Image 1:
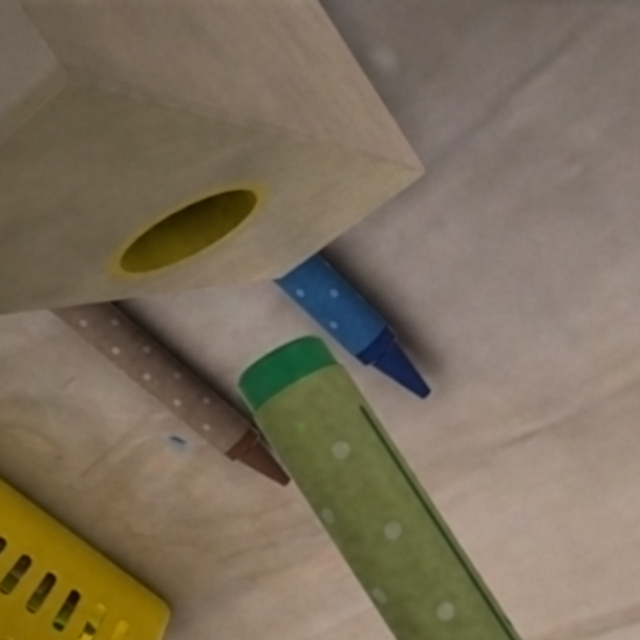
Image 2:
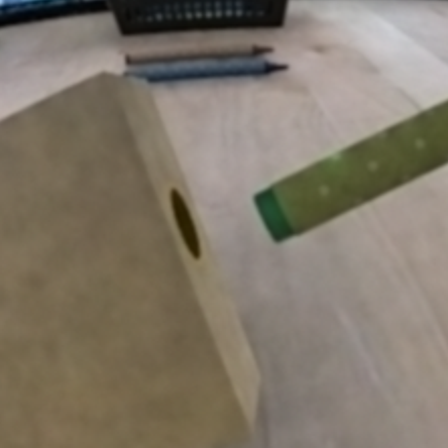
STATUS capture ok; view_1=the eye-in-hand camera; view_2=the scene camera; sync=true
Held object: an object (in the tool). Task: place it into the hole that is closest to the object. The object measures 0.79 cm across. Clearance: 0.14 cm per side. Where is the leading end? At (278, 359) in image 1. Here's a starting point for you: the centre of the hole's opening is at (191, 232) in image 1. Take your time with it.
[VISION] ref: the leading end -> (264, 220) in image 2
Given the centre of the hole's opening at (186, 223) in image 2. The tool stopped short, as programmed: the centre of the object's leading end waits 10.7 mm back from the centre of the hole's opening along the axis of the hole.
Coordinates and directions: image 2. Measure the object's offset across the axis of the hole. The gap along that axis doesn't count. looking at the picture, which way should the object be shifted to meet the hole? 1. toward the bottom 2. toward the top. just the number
2
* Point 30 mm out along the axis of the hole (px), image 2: (390, 153)
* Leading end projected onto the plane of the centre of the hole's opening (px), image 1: (199, 243)
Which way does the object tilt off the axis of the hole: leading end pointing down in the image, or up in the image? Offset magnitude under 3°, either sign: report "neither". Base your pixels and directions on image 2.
Down
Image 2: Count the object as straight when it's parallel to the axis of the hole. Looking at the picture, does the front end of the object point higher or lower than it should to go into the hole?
lower
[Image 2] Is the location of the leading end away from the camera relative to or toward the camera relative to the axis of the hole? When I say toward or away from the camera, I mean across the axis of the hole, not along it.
Toward
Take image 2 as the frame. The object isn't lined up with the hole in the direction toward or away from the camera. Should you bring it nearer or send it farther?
Farther
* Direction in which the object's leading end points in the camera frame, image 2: [-0.88, 0.43, 0.19]
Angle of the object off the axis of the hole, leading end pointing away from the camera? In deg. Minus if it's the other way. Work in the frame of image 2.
-1
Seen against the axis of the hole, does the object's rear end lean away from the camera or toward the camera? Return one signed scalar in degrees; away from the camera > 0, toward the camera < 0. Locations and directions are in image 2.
1
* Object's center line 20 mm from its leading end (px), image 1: (417, 574)
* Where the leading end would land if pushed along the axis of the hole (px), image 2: (191, 245)
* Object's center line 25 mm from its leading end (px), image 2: (427, 141)
